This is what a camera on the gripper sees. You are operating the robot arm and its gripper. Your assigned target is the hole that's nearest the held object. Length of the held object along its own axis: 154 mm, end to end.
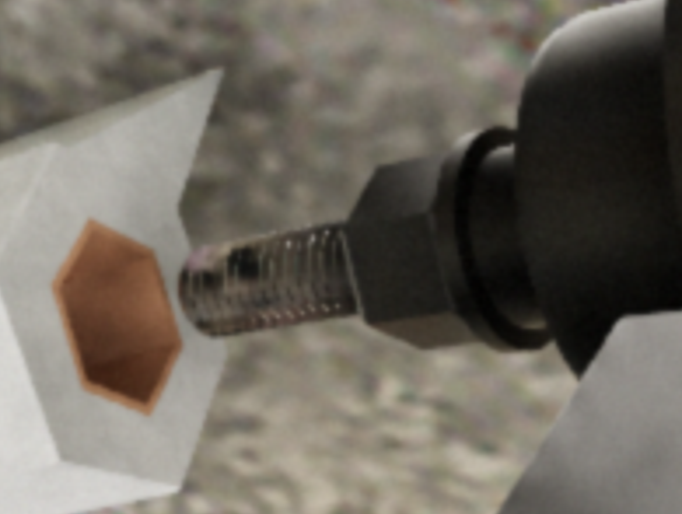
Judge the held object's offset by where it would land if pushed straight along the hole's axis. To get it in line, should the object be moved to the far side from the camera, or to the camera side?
To the camera side, 3 mm.

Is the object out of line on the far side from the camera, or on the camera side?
On the far side from the camera, 3 mm.

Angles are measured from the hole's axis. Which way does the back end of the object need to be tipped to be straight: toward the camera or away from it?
The back end needs to be tipped away from the camera.

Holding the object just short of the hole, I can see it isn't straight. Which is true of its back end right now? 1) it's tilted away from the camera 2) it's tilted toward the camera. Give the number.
2

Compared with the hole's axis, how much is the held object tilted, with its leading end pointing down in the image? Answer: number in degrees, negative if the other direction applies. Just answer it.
-4

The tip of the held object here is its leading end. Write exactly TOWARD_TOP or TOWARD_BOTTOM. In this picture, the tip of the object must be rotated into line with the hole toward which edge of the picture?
TOWARD_BOTTOM

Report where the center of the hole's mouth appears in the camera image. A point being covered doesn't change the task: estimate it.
[120, 316]

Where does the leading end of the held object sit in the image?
[202, 293]

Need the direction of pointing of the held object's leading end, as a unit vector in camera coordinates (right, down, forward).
[-0.80, 0.18, 0.57]

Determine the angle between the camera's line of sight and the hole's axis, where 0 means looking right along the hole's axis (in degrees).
53 deg

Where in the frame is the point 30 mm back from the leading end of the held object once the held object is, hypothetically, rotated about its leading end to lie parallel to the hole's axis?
[528, 203]

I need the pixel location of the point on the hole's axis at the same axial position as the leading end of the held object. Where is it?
[182, 300]

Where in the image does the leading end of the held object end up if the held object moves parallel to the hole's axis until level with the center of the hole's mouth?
[141, 309]
